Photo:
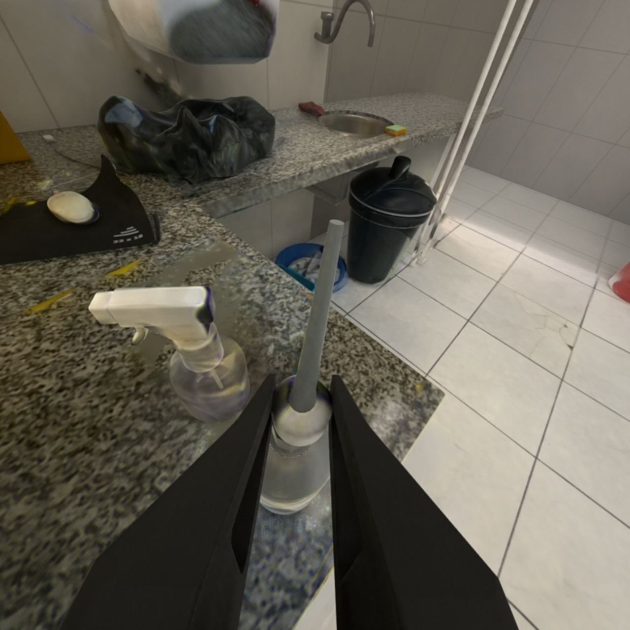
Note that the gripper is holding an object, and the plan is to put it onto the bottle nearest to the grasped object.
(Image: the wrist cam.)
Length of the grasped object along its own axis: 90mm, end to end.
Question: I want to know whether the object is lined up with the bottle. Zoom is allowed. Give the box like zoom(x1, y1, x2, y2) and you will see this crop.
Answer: zoom(220, 290, 390, 460)
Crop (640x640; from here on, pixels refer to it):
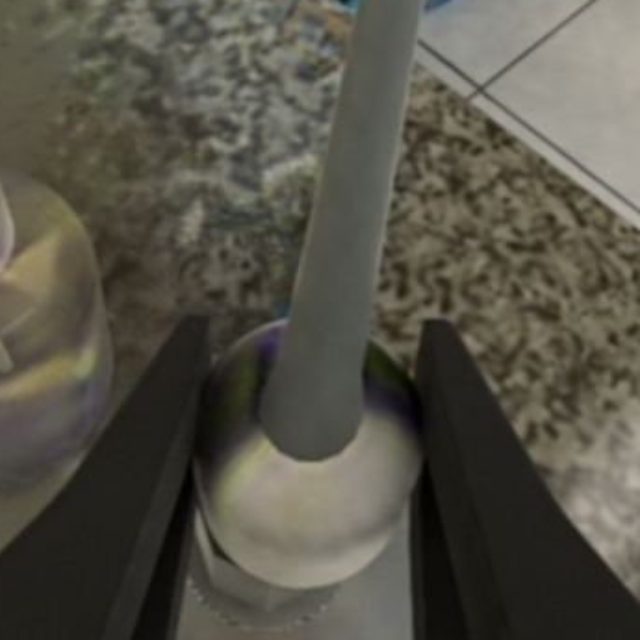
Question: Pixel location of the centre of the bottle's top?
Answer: [272, 496]
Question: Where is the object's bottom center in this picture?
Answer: [304, 474]
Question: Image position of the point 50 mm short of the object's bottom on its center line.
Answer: [324, 299]
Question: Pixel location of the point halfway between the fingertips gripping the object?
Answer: [313, 352]
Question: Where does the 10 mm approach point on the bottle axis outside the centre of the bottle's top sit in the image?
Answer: [275, 468]
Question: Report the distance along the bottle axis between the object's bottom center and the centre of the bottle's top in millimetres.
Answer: 9.7 mm
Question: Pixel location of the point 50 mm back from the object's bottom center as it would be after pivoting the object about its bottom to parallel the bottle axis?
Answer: [341, 262]
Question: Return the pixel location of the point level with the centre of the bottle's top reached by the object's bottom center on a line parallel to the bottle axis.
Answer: [299, 501]
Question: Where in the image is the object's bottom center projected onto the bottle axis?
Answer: [275, 469]
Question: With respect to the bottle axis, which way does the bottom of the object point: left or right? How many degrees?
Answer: right, 1°
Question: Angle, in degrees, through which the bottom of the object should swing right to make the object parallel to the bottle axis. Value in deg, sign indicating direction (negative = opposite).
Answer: -1
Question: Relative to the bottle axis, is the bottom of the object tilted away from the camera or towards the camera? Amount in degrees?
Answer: away, 4°
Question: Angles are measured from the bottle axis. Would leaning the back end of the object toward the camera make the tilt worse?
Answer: Yes
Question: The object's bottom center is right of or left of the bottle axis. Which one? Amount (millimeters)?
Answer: right, 3.5 mm
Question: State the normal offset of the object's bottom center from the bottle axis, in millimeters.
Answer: 3.5 mm
